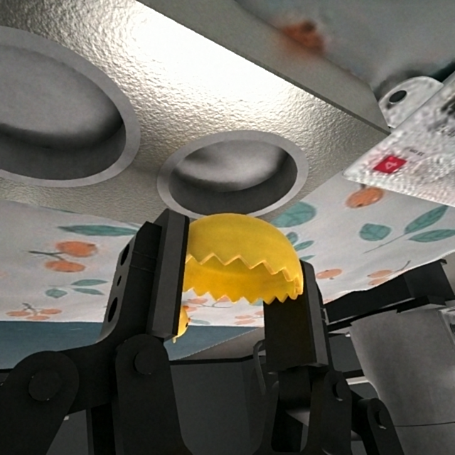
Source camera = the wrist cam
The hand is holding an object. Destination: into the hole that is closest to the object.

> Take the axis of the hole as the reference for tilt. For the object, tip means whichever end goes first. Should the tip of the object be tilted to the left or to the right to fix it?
The tip should be tilted to the left.
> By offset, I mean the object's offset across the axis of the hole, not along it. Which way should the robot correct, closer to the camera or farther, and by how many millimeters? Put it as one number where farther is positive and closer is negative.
-5 mm
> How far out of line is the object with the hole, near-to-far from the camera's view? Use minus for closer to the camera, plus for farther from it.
+5 mm
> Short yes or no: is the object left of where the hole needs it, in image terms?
Yes
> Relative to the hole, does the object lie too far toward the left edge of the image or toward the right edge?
It lies too far toward the left edge.
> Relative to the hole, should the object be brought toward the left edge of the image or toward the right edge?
It should be brought toward the right edge.
